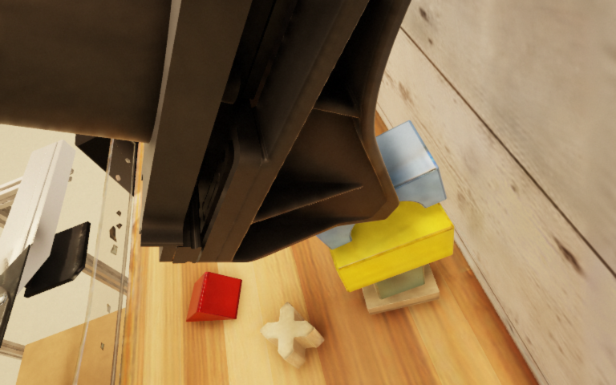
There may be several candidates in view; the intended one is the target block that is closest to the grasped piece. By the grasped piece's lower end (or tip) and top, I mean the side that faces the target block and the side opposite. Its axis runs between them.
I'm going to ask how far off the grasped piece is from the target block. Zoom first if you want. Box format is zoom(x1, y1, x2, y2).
zoom(260, 100, 530, 370)
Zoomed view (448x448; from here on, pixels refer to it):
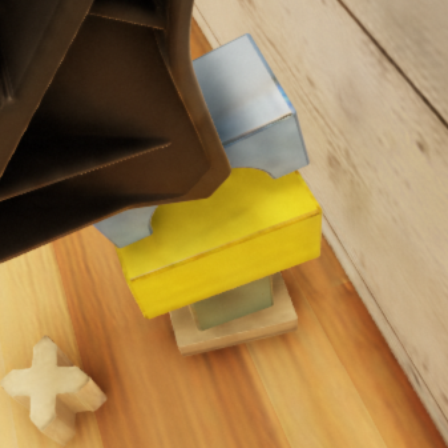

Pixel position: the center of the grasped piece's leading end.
(194, 168)

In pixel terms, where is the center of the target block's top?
(205, 207)

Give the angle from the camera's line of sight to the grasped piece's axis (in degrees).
30.9°

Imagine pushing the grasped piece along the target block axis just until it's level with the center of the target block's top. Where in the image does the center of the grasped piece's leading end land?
(196, 180)

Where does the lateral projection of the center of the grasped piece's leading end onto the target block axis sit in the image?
(202, 196)

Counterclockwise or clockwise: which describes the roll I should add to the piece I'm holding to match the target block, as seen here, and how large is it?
Counterclockwise, 1.7°.

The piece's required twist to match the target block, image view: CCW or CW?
CCW

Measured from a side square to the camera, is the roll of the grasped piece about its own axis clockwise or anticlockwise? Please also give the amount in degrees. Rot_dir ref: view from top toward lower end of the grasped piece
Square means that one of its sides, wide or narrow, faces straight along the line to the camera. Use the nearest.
clockwise, 7.2°

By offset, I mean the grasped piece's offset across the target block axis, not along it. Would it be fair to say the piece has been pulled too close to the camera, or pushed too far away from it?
pushed

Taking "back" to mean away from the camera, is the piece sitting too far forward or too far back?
too far back

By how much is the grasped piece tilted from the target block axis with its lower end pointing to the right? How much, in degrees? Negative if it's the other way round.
9.4

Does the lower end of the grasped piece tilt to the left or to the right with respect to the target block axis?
right

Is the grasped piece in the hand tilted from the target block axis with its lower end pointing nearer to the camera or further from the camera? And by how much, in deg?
further, 5.2°

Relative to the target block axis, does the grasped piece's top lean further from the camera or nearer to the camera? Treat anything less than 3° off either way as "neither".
nearer
